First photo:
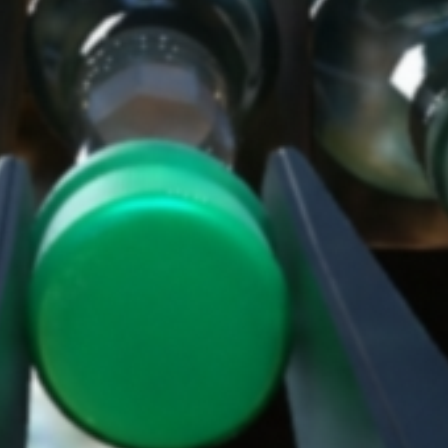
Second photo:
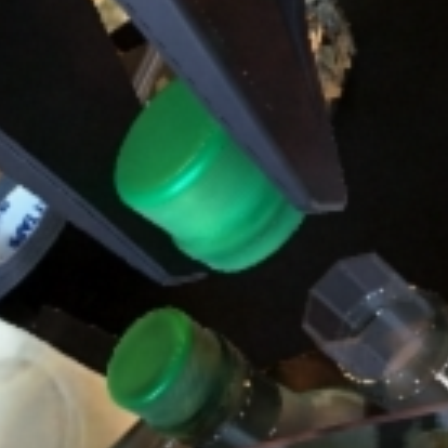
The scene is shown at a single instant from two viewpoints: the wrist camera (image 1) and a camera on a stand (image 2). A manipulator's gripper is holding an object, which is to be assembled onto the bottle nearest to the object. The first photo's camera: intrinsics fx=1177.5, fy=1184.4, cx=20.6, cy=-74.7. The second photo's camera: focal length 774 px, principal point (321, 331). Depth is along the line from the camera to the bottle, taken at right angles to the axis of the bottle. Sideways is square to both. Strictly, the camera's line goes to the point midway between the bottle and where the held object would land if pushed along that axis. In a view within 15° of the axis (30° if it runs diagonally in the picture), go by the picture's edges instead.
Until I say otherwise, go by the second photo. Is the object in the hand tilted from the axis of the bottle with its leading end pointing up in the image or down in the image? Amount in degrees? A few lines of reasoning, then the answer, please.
Leading end at (256, 203)
10 mm back along its center line: (214, 168)
If it were straight, that would be at (216, 165)
The difference has a component of 2.8 px down in the image
At about 6.5 px/mm, that's 2.8 / 6.5 = 0.4 mm
Its tail end leans asin(0.4 / 10) = 2° that way, so its leading end points up in the image
Final answer: up, 2°
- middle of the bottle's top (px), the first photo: (155, 161)
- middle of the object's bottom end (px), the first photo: (151, 256)
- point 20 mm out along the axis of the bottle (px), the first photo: (157, 214)
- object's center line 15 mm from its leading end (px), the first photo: (156, 311)
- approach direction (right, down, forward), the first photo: [0.10, -0.10, 0.99]
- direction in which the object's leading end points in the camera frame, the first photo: [0.08, -0.07, 0.99]
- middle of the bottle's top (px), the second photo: (347, 299)
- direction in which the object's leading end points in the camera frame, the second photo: [0.59, 0.43, 0.69]
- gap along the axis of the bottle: 28.5 mm
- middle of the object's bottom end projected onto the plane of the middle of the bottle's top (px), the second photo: (351, 291)
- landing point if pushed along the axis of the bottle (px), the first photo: (149, 173)
